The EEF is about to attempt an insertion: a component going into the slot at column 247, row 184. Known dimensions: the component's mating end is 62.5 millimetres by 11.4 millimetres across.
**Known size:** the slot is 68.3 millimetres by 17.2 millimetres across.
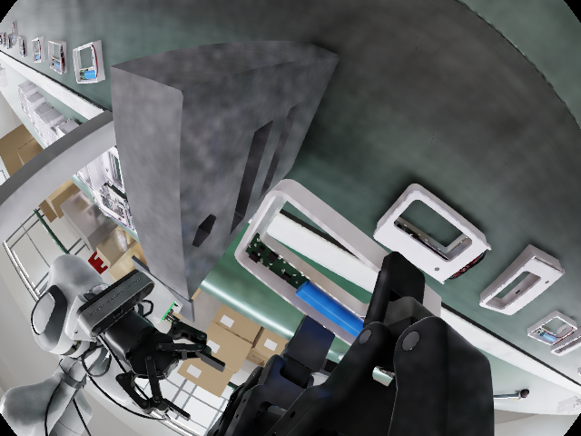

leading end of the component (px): (253, 221)
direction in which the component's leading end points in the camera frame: [-0.80, -0.60, 0.00]
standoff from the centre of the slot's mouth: 12 mm
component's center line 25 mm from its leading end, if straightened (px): (298, 246)
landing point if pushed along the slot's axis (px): (233, 209)

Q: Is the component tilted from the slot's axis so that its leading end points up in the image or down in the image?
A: up

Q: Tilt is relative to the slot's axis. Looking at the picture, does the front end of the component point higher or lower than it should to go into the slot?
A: higher

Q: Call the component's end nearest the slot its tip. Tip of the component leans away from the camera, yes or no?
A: No

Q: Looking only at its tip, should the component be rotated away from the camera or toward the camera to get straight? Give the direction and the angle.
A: Away from the camera, 2.8°

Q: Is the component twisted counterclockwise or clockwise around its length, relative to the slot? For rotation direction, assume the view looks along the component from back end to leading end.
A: clockwise
